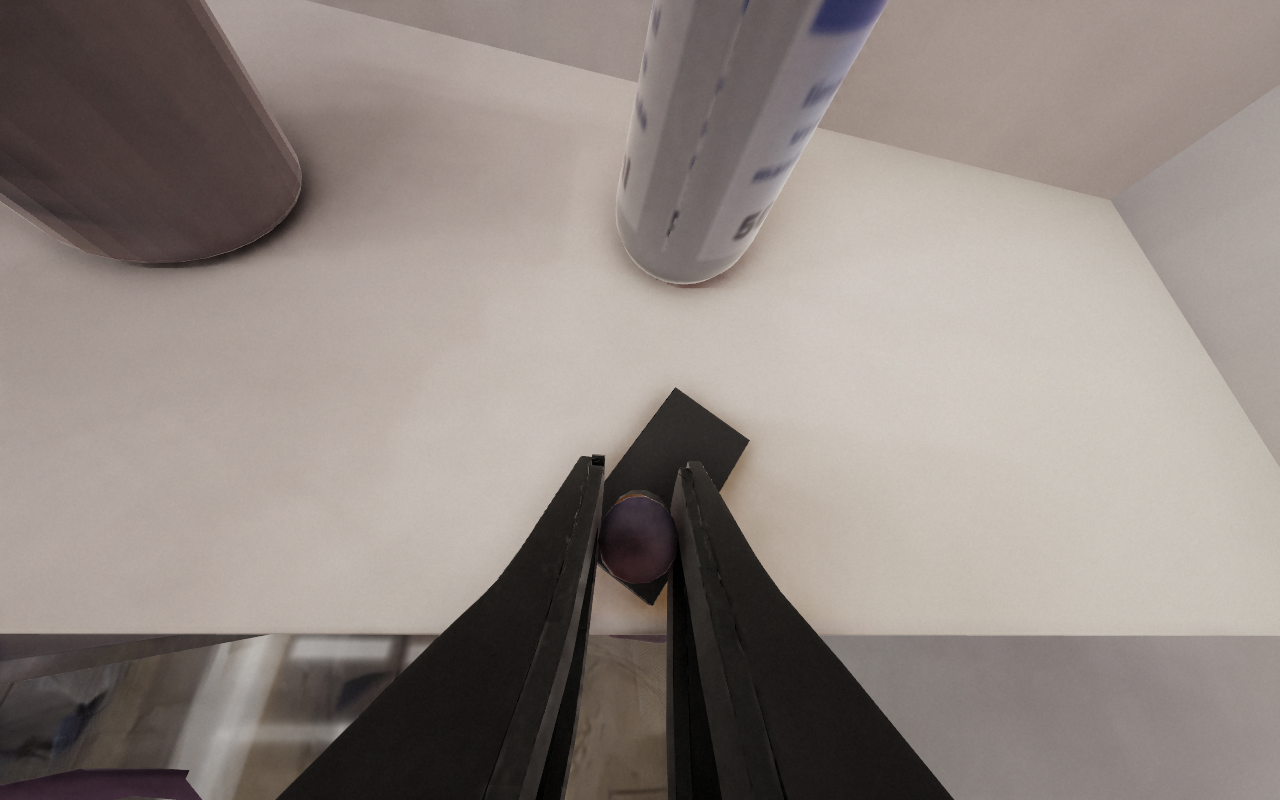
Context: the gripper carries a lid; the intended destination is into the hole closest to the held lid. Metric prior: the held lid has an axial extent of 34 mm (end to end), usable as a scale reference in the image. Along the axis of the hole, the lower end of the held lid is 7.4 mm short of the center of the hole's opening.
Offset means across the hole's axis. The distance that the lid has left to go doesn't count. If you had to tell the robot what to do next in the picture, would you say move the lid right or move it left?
I'd say move it right.

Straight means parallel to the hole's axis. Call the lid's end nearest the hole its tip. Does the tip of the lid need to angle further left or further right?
Further left

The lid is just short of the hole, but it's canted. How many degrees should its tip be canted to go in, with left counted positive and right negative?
+8.0°

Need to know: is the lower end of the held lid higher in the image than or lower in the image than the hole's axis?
Lower

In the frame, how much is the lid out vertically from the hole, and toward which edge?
7 mm, toward the bottom edge

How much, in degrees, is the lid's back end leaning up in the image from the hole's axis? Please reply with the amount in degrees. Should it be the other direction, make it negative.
-2.3

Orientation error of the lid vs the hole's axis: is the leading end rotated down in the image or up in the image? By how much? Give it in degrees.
Up, 2.3 degrees
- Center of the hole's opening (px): [640, 522]
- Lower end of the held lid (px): [631, 545]
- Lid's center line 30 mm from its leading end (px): [637, 539]
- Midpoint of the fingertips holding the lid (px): [639, 479]
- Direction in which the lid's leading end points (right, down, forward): [-0.06, 0.37, 0.93]
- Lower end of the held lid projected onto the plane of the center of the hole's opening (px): [626, 547]
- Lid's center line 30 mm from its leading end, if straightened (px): [660, 532]
